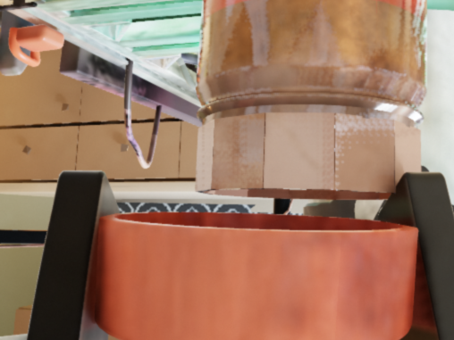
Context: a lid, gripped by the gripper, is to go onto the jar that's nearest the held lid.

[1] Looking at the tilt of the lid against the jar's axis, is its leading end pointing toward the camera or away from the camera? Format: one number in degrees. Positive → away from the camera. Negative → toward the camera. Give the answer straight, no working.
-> -3

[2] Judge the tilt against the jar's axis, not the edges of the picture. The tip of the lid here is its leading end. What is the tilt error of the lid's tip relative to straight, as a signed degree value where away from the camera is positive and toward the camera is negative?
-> -3°

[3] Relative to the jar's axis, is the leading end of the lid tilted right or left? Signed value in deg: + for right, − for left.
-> 1

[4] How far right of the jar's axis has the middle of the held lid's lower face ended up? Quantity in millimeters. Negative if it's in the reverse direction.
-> -9.5

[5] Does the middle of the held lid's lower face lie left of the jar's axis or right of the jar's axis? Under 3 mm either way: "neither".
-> Left

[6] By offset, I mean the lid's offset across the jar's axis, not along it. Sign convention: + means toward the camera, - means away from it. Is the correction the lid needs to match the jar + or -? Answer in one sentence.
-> The correction is -.

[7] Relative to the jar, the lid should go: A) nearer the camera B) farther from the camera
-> B
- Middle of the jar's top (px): (307, 195)
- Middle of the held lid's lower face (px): (260, 218)
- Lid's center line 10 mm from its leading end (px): (258, 274)
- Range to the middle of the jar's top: 12.3 cm
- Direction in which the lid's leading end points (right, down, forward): [0.04, -0.99, 0.11]

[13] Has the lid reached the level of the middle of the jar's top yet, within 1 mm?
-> No
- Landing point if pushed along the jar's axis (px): (261, 188)
